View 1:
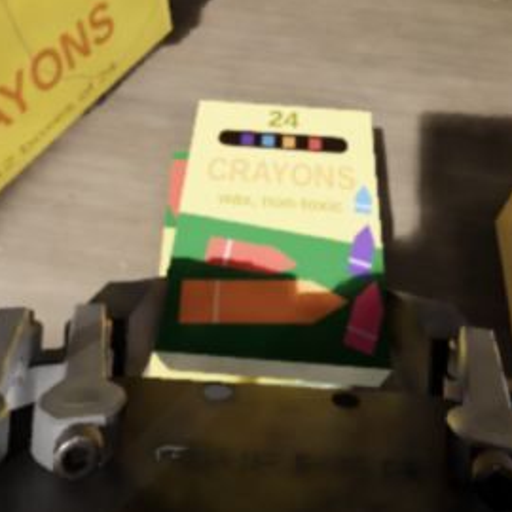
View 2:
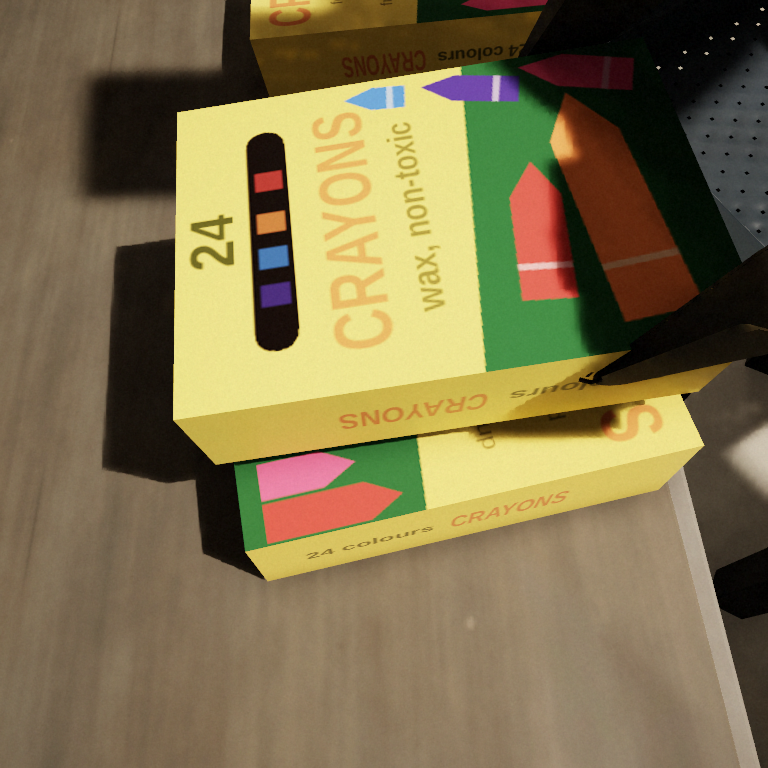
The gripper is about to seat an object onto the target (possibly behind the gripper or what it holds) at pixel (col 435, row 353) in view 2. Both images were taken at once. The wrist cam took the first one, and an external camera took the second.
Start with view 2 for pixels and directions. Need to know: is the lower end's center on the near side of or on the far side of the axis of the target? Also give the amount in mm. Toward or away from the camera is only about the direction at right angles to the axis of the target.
12 mm to the far side
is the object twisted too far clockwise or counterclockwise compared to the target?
clockwise
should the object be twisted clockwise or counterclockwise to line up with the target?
counterclockwise
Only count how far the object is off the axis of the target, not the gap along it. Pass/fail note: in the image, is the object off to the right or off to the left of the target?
Off to the left
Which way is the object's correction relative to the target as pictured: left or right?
Right
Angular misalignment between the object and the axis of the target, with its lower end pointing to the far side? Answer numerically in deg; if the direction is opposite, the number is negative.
+1
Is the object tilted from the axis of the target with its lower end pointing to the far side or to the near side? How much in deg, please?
1° to the far side
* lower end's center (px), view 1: (279, 243)
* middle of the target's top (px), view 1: (248, 251)
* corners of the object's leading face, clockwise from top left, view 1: (207, 137), (362, 148), (378, 387), (168, 371)
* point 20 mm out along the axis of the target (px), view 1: (249, 228)
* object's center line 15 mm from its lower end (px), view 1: (281, 224)
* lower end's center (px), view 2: (428, 283)
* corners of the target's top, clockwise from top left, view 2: (209, 274), (588, 194), (705, 447), (242, 554)
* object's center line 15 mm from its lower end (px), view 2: (427, 241)
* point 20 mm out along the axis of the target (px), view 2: (436, 304)
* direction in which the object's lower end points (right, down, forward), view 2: [0.08, 0.42, 0.90]
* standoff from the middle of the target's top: 10 mm
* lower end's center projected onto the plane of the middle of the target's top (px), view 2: (428, 308)
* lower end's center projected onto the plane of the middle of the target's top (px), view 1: (278, 254)
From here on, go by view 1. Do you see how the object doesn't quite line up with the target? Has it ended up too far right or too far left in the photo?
It's ended up too far right.
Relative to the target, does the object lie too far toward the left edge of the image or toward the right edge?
It lies too far toward the right edge.
